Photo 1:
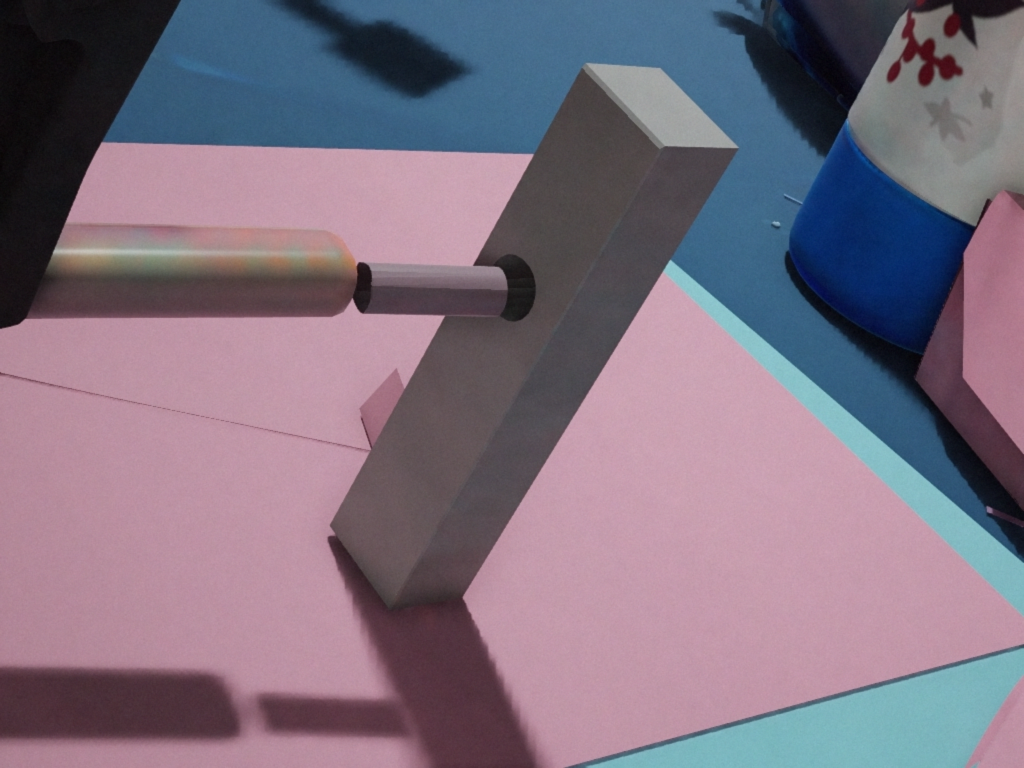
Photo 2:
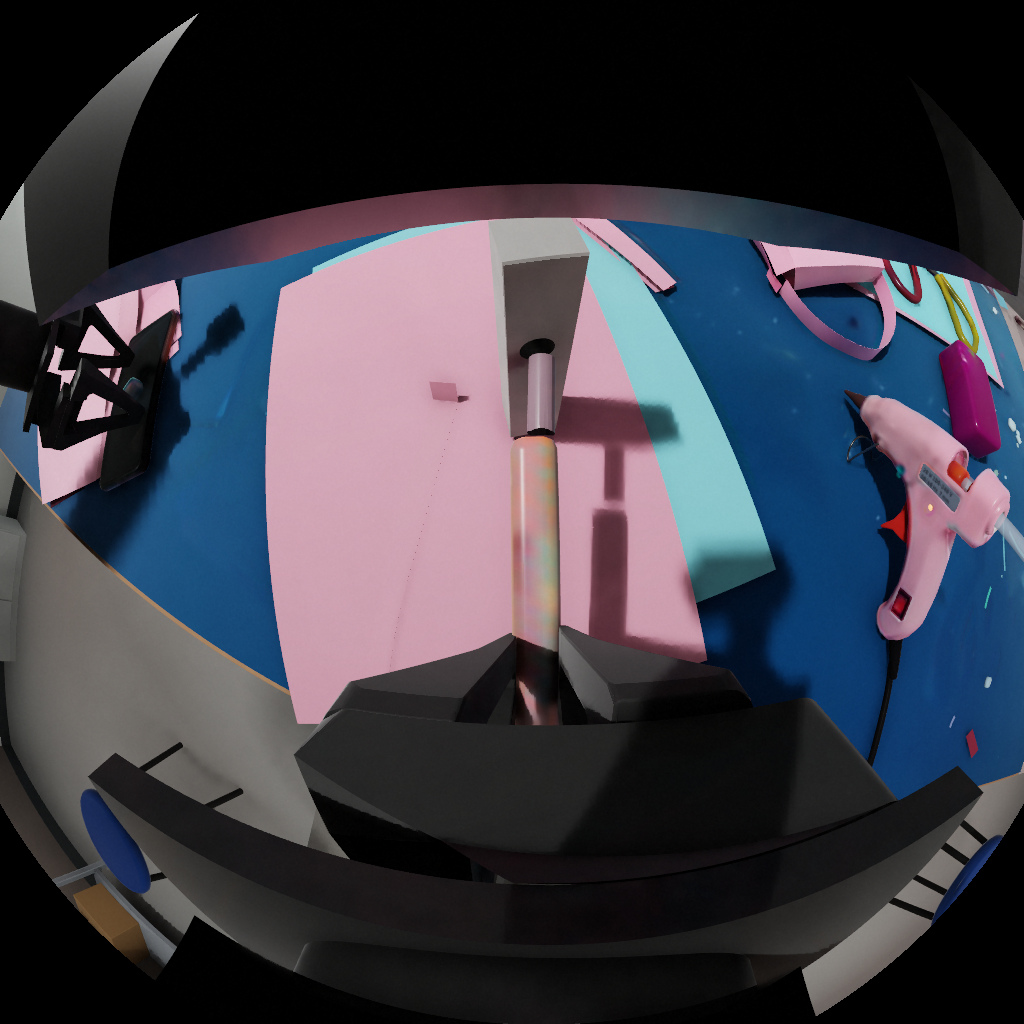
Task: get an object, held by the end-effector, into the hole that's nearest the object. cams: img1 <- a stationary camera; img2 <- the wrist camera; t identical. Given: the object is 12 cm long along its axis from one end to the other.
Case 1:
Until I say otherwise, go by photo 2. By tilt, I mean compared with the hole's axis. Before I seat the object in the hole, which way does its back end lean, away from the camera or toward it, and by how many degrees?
Away from the camera, by 5 degrees.
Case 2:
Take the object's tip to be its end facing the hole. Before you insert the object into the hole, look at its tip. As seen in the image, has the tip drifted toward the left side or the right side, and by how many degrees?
The right side, 13 degrees
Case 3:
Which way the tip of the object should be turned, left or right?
It should be turned to the left.
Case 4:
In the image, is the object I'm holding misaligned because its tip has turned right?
Yes
